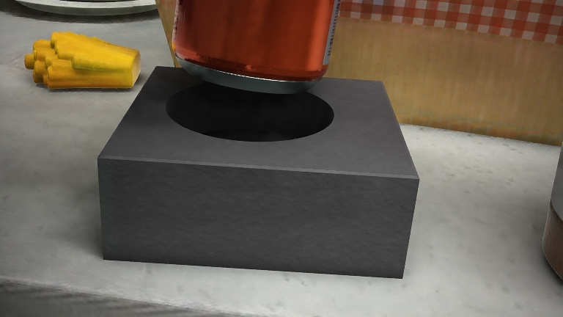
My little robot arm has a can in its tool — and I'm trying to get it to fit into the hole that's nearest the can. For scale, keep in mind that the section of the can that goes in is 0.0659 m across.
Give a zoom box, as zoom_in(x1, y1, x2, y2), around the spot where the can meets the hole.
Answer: zoom_in(50, 0, 360, 310)
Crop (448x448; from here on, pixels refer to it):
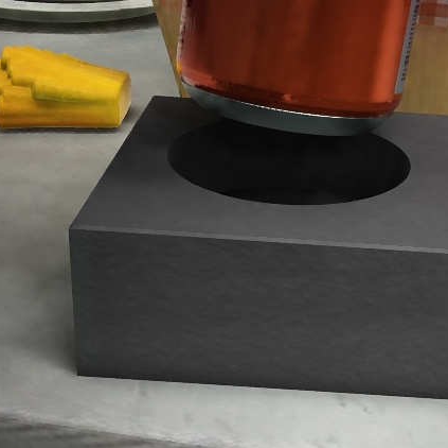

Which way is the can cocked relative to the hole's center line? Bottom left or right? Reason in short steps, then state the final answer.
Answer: Bottom at [284, 113]
30 mm back along its center line: [300, 10]
If it were straight, that would be at [289, 11]
The difference has a component of 11.4 px right
At about 3.55 px/mm, that's 11.4 / 3.55 = 3.2 mm
Its top leans asin(3.2 / 30) = 6° that way, so its bottom points left
Answer: Left

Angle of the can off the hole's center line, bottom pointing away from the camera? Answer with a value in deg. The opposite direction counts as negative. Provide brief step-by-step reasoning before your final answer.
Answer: If it were straight, the can would be seen about 72° from end-on
It's seen about 80° from end-on
Its top leans 80 - 72 = 8° farther from the camera, so its bottom points closer to the camera
Answer: -8

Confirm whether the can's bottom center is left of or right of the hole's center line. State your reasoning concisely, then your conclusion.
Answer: Bottom at [284, 113], hole at [290, 156]
Gap along the axis ≈ 6.5 mm
Pushed straight in, it lands at [283, 135]
Its miss has a component of 7.1 px left
Scale that way ≈ 3.47 px/mm
Offset = 7.1 / 3.47 = 2.0 mm
Answer: Left

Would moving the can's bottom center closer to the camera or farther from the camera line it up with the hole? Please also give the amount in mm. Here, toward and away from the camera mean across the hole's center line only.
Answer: Closer, 17.2 mm

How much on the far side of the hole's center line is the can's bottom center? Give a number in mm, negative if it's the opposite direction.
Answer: 17.2

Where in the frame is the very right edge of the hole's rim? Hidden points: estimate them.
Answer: [410, 162]

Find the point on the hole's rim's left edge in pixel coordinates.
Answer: [168, 150]

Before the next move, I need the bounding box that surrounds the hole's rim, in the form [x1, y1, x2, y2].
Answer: [167, 117, 410, 205]

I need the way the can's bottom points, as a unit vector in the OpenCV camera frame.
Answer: [-0.17, 0.94, 0.29]
